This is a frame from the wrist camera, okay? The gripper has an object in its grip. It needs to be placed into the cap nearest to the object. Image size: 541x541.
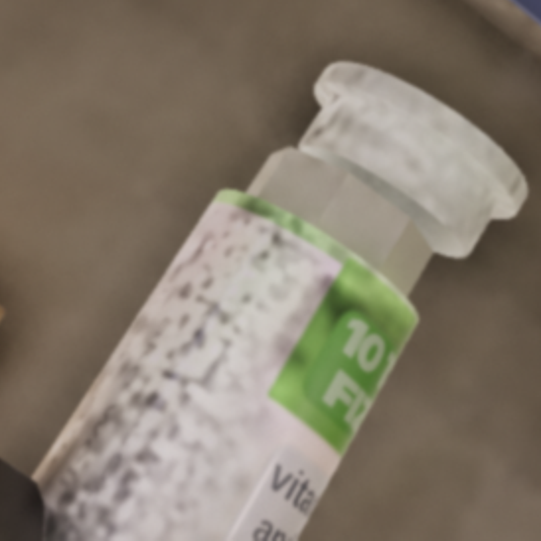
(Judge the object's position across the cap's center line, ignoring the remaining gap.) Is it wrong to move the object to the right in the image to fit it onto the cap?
No
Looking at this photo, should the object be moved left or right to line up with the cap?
It should be moved right.
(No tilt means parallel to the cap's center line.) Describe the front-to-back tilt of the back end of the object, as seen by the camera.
Leaning toward the camera
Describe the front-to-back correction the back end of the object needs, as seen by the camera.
Leaning away from the camera
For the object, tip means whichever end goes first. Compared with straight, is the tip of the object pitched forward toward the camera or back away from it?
The tip is pitched back away from the camera.
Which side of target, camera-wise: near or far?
Near.
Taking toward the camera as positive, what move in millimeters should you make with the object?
-20.3 mm
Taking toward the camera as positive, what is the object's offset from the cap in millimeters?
20.3 mm
